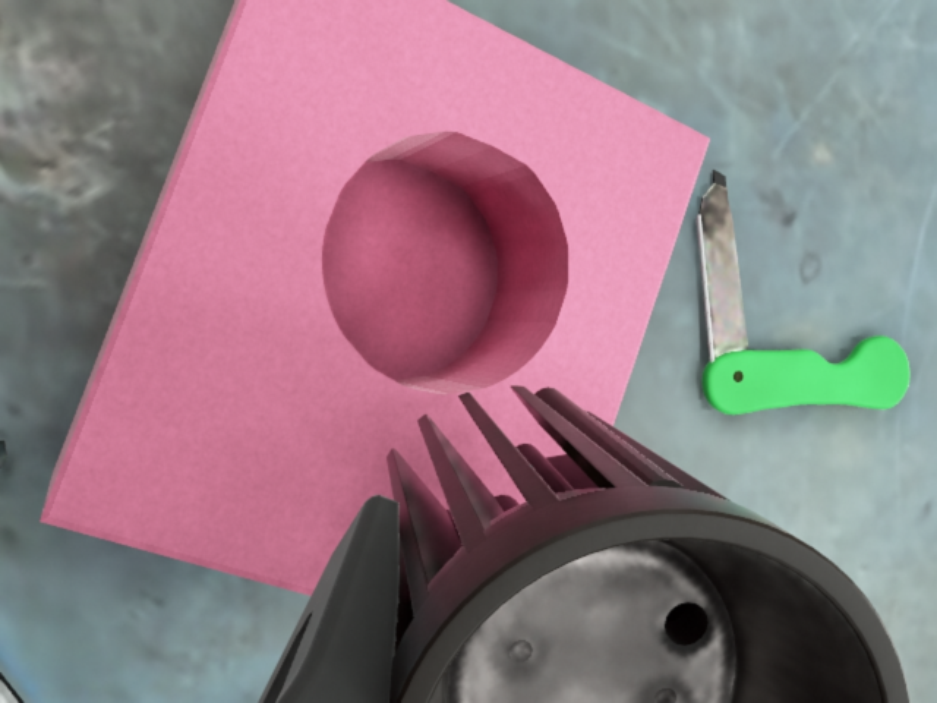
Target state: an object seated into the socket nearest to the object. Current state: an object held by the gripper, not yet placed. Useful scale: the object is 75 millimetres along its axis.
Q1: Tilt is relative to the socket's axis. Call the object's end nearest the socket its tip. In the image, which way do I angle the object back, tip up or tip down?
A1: Tip down

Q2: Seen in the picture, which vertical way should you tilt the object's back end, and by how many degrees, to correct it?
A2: Up, 9°

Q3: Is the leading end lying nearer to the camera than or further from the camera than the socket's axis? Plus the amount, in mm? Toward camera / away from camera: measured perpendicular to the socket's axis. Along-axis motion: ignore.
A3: Further, 10 mm

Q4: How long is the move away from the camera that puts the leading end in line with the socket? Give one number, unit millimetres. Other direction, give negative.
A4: -10

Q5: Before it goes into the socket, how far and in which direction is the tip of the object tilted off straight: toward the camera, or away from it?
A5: 10° away from the camera

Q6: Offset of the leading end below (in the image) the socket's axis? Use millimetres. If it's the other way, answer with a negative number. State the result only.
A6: 40

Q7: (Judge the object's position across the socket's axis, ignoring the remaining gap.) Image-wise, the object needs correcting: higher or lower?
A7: Higher

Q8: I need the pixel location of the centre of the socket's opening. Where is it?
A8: (451, 263)

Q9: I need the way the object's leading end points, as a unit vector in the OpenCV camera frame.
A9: [-0.15, -0.15, 0.98]

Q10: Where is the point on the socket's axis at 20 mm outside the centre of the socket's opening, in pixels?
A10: (492, 258)

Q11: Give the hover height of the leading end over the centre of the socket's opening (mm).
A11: 20 mm

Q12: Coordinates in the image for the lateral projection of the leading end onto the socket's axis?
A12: (493, 258)

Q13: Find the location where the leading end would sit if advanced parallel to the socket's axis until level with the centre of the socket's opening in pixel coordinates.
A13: (458, 491)
